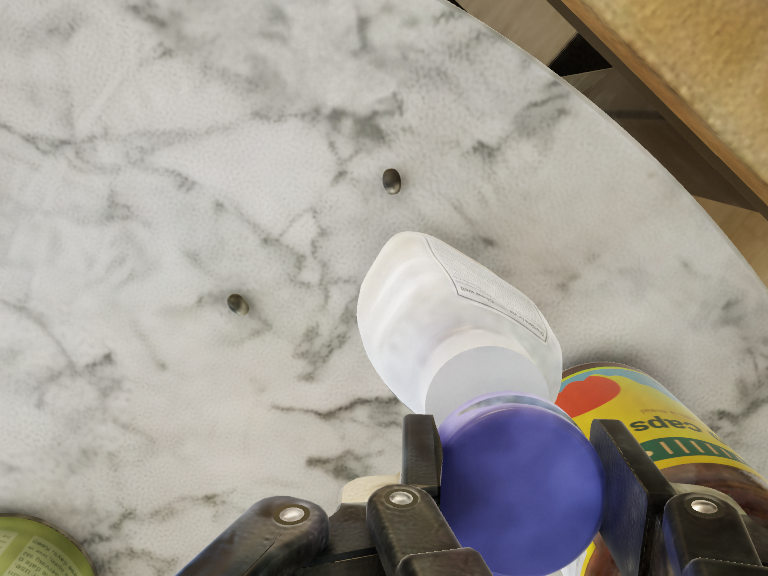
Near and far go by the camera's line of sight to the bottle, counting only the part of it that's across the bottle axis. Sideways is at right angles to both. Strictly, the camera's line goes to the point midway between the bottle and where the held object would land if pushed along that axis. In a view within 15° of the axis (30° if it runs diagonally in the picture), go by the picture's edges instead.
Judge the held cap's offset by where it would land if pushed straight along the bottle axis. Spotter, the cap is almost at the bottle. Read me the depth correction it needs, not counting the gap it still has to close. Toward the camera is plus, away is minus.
+3 mm
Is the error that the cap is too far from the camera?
Yes
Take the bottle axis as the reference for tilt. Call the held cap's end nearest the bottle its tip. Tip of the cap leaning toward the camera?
No
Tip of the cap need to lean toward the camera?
Yes
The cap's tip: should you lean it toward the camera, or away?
toward
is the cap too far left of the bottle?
yes
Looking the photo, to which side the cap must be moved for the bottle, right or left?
Right
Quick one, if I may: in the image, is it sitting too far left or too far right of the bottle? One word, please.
left
